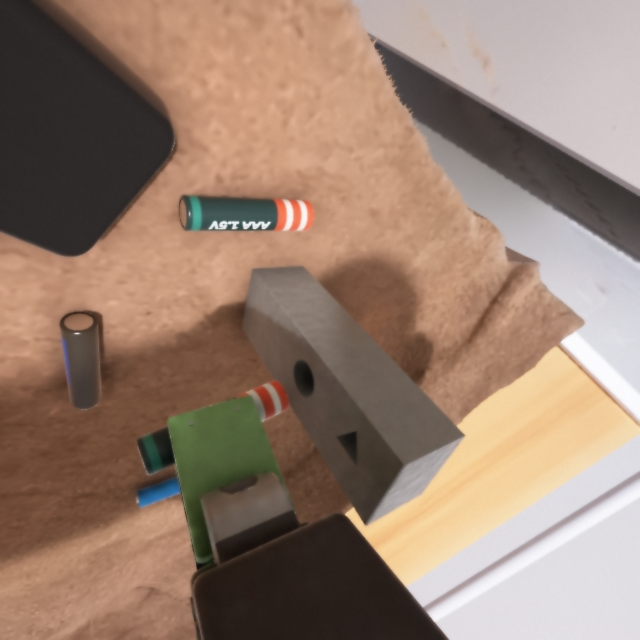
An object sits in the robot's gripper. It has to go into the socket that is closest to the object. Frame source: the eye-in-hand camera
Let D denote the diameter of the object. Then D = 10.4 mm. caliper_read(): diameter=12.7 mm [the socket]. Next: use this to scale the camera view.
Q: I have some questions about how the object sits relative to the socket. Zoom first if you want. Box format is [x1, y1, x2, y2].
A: [250, 350, 360, 460]
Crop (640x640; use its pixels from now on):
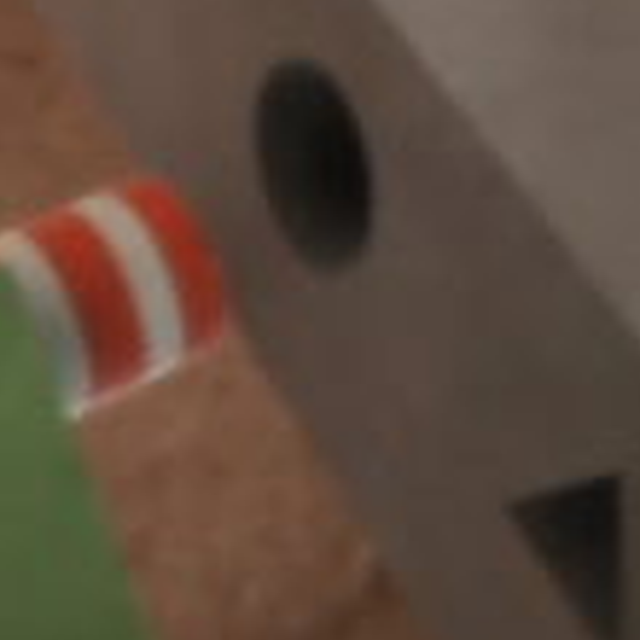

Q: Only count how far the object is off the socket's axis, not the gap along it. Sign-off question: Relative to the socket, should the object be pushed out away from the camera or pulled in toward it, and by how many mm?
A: In toward the camera, 3.2 mm

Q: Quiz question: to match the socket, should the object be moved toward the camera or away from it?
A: Toward it

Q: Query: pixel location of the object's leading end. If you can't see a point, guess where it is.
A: (197,253)

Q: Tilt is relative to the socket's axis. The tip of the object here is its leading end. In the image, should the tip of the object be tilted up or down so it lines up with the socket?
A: down

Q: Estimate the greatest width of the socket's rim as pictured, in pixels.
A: 225

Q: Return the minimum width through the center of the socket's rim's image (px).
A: 110

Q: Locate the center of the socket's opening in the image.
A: (311,166)

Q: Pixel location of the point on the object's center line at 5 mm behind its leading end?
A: (119,288)

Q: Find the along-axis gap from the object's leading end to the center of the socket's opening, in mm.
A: 6.7

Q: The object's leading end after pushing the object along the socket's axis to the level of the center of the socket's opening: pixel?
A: (298,226)

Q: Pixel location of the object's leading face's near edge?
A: (232,246)

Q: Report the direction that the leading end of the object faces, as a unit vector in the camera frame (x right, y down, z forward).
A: [0.81, -0.28, 0.52]

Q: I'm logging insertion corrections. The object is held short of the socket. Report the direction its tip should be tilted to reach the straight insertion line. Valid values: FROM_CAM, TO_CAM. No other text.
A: FROM_CAM

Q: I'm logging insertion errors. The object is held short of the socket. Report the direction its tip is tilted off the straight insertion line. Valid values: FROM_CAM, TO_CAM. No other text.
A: TO_CAM

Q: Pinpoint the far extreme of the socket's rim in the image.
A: (260,180)
